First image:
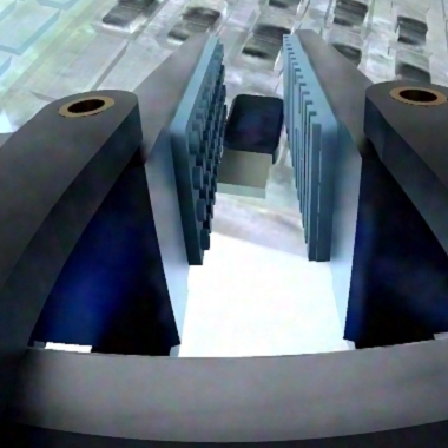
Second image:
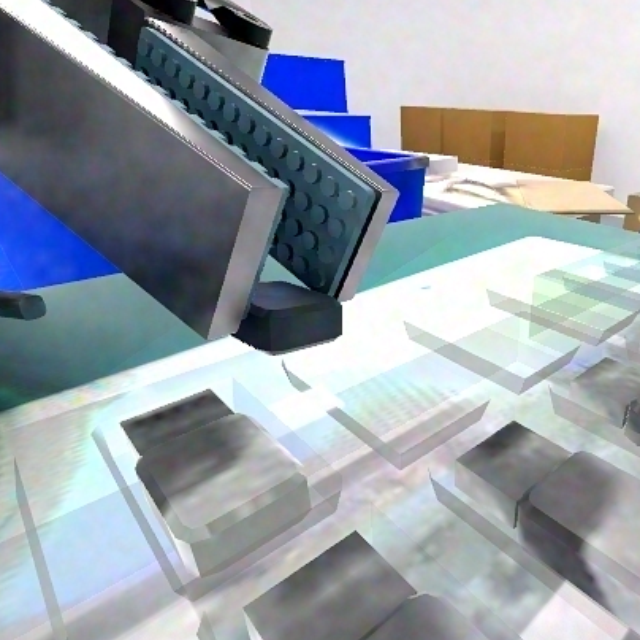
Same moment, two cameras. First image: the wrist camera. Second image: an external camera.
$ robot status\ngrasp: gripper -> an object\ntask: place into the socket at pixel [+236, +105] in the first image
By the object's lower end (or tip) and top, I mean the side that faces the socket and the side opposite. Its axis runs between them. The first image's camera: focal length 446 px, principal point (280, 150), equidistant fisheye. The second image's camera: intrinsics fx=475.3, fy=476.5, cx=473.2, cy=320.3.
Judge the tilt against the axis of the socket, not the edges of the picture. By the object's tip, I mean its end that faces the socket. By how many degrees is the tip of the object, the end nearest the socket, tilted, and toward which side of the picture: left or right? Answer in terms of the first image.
9° to the right

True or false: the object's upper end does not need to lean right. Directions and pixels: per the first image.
false

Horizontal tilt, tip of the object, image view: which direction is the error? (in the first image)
Right

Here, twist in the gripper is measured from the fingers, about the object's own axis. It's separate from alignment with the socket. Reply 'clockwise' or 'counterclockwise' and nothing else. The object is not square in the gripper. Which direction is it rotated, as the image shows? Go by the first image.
clockwise

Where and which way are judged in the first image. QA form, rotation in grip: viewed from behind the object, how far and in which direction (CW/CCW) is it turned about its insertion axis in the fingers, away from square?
11° CW

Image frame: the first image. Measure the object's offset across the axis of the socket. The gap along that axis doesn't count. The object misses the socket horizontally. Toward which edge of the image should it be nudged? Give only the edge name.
left

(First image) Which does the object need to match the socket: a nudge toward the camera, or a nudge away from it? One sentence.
It needs a nudge away from the camera.

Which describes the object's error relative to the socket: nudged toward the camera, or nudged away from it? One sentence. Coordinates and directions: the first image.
It's nudged toward the camera.

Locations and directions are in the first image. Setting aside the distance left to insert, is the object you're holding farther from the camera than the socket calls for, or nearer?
Nearer

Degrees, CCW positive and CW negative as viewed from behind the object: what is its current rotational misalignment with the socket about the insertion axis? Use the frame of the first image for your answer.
5°

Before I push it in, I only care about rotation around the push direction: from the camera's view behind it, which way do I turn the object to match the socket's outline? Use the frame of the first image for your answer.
Clockwise

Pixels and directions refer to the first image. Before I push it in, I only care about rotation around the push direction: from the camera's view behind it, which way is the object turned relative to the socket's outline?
Counterclockwise

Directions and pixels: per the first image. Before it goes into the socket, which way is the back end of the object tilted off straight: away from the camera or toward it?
The back end is tilted 2° toward the camera.
